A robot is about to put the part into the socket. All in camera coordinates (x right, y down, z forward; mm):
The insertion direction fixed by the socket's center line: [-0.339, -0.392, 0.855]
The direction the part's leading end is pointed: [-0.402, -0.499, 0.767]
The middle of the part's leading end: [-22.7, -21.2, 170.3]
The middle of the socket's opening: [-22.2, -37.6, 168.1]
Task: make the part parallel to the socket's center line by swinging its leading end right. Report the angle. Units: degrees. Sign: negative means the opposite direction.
4
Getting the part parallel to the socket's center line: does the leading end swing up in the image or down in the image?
Down
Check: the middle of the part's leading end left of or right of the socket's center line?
Left
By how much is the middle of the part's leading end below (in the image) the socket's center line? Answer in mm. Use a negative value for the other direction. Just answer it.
15.9
